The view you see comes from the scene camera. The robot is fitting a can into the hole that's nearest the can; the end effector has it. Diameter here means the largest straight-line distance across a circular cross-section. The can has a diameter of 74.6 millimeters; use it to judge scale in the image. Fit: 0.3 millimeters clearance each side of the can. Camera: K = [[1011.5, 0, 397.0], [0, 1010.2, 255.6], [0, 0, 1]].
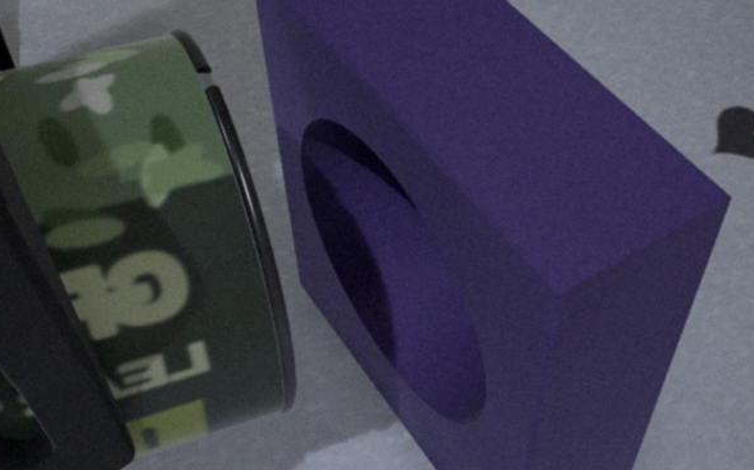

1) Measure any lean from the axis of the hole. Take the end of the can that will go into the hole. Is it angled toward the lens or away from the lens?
Toward the lens
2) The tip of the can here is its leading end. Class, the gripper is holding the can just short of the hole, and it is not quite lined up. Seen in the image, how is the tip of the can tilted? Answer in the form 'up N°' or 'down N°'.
down 10°
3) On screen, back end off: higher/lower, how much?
Higher, 10°
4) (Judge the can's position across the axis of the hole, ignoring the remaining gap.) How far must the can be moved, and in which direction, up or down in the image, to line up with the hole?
23.1 mm down
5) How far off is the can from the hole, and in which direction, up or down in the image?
23.1 mm up
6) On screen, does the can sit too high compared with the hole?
Yes
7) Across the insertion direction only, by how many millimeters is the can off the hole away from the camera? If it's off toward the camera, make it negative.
-24.0 mm
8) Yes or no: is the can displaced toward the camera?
Yes
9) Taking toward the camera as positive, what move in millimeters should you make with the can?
-24.0 mm
